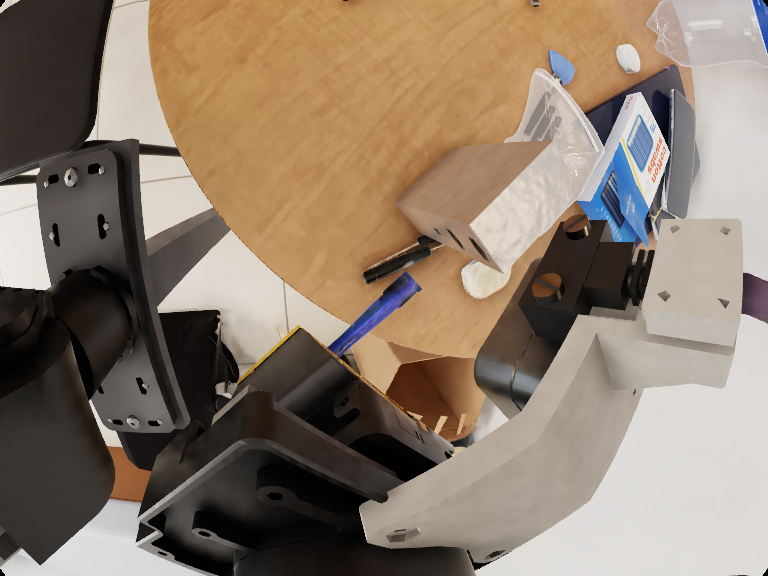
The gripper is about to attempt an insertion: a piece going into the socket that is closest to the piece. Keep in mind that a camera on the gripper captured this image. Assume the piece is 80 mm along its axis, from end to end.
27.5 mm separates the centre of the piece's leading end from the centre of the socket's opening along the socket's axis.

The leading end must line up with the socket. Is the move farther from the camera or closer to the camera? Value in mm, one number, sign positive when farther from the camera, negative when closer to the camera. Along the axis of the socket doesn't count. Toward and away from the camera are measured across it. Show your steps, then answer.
Leading end at (414, 279), socket at (456, 239)
Gap along the axis ≈ 27.5 mm
Pushed straight in, it lands at (457, 236)
Its miss has a component of 3.4 px closer to the camera
Scale that way ≈ 0.48 px/mm
Offset = 3.4 / 0.48 = 7.1 mm
Answer: 7.1
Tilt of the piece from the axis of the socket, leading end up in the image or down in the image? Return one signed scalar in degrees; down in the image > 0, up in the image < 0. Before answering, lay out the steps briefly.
Leading end at (414, 279)
30 mm back along its center line: (363, 325)
If it were straight, that would be at (365, 327)
The difference has a component of 2.2 px up in the image
At about 2.26 px/mm, that's 2.2 / 2.26 = 1.0 mm
Its tail end leans asin(1.0 / 30) = 2° that way, so its leading end points down in the image
Answer: 2
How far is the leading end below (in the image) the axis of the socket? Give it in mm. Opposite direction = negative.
-0.4
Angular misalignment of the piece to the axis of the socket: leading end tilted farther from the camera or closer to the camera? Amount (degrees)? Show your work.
If it were straight, the piece would be seen about 88° from end-on
It's seen about 87° from end-on
Its tail end leans 88 - 87 = 1° closer to the camera, so its leading end points farther from the camera
Answer: farther, 1°
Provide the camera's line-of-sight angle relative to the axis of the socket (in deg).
78°
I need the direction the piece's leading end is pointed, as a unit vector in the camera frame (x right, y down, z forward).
[0.74, -0.68, -0.03]
